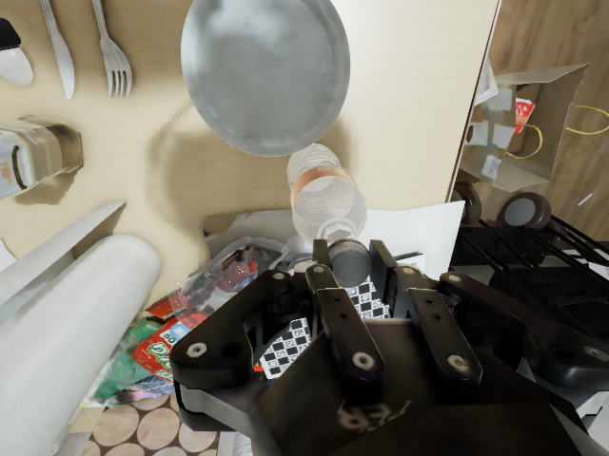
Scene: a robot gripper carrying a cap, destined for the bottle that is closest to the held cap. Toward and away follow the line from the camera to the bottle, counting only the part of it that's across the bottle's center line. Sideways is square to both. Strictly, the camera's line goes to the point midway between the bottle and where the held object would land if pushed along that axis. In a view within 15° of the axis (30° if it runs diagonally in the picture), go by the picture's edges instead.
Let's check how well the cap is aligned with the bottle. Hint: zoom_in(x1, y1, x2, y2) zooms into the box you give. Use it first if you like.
zoom_in(270, 190, 390, 310)
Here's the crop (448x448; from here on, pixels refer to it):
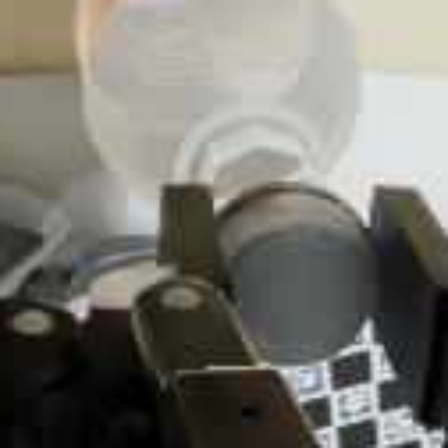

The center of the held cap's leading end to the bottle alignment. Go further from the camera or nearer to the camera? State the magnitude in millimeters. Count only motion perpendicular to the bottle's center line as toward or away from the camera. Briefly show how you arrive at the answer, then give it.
Leading end at (284, 265), bottle at (259, 195)
Gap along the axis ≈ 30.5 mm
Pushed straight on, it lands at (249, 175)
Its miss has a component of 22.3 px nearer to the camera
Scale that way ≈ 4.43 px/mm
Offset = 22.3 / 4.43 = 5.0 mm
So: 5.0 mm further

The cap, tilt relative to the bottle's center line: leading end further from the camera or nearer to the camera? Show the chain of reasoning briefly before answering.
If it were straight, the cap would be seen about 37° from end-on
It's seen about 27° from end-on
Its back end leans 37 - 27 = 10° nearer to the camera, so its leading end points further from the camera
So: further

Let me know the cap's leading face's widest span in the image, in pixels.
179

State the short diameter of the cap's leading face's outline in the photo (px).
162

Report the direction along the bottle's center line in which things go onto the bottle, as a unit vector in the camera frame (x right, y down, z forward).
[-0.08, -0.46, 0.88]

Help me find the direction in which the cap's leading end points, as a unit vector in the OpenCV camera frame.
[-0.02, -0.32, 0.95]

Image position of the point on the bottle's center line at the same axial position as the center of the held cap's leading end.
(294, 287)
